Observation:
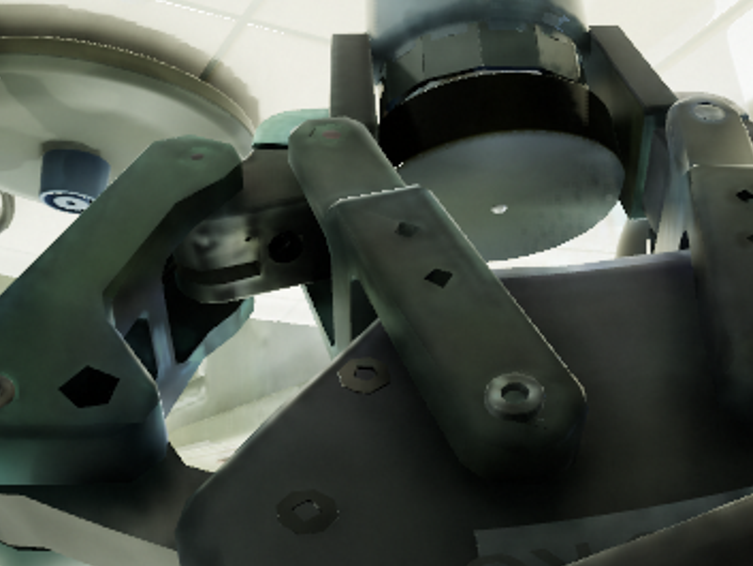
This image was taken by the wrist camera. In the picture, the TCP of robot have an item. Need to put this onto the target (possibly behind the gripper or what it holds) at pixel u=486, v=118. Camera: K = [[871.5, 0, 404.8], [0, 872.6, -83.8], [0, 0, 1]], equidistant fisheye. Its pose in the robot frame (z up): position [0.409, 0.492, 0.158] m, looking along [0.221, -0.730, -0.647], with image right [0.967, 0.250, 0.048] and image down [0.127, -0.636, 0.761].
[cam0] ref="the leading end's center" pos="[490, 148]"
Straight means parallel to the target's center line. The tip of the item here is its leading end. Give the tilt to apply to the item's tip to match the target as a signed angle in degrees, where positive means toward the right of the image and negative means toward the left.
+2.0°

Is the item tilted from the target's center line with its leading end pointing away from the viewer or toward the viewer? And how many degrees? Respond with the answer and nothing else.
8.5 deg away

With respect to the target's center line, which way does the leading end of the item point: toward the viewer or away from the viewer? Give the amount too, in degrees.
8.5 deg away

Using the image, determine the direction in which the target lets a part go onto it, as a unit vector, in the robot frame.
[0.00, 0.00, -1.00]

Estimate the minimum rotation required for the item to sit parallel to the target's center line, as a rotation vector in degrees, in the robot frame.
[9, 1, 0]

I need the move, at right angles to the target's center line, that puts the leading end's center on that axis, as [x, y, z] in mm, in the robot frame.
[-0.1, -0.1, 0.0]

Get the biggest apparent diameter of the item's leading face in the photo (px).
249

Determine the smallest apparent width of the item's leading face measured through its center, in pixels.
135

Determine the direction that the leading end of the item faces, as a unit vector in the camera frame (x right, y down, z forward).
[-0.06, -0.65, 0.75]

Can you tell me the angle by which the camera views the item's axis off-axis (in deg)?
56.9

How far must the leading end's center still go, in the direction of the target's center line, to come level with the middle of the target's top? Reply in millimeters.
6 mm

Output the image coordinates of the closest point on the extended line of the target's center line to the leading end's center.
[489, 148]

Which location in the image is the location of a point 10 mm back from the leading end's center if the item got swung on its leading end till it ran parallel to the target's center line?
[495, 200]

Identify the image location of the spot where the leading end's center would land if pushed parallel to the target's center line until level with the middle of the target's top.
[487, 118]

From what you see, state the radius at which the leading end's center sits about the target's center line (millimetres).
0
